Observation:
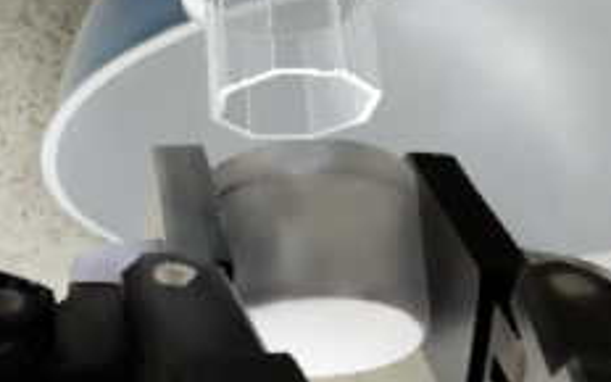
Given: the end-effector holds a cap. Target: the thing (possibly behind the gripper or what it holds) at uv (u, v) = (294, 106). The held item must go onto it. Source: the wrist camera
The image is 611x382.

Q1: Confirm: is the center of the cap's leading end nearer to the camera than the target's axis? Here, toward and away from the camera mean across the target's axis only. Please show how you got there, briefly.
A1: Leading end at (304, 193), target at (294, 106)
Gap along the axis ≈ 15.5 mm
Pushed straight on, it lands at (296, 95)
Its miss has a component of 11.3 px nearer to the camera
Scale that way ≈ 2.76 px/mm
Offset = 11.3 / 2.76 = 4.1 mm
=> yes
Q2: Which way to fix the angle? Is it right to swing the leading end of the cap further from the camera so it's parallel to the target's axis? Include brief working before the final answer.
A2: If it were straight, the cap would be seen about 70° from end-on
It's seen about 62° from end-on
Its back end leans 70 - 62 = 8° nearer to the camera, so its leading end points further from the camera
=> no
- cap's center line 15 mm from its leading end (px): (313, 292)
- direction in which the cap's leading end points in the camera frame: [0.00, -0.80, 0.60]
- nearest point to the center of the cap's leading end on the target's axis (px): (302, 203)
